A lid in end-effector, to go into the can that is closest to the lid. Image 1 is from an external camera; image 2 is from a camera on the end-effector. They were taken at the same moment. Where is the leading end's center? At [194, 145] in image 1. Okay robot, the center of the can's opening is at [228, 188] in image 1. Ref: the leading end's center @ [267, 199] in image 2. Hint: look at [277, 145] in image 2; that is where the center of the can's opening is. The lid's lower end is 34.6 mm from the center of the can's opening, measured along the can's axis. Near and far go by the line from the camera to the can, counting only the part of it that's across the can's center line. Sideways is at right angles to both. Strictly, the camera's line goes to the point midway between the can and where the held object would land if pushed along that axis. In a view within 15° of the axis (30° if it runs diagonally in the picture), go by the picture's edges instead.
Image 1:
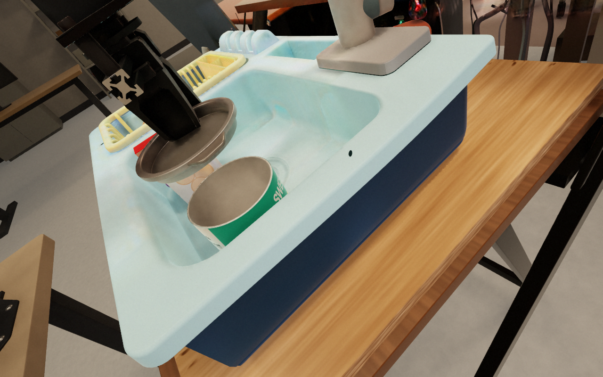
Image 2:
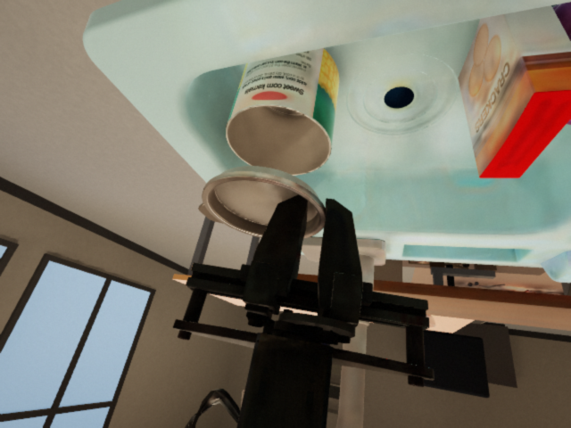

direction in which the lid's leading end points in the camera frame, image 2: [0.17, -0.86, 0.47]
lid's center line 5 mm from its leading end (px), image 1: [188, 139]
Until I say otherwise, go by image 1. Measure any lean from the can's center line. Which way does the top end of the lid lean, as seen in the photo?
Left
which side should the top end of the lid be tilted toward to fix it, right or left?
right
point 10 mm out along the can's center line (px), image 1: [219, 177]
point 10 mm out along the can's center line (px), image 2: [274, 160]
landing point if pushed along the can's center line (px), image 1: [228, 188]
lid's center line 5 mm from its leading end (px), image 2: [265, 207]
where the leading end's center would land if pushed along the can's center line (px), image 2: [278, 145]
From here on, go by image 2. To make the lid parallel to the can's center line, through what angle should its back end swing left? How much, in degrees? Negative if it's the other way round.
-1
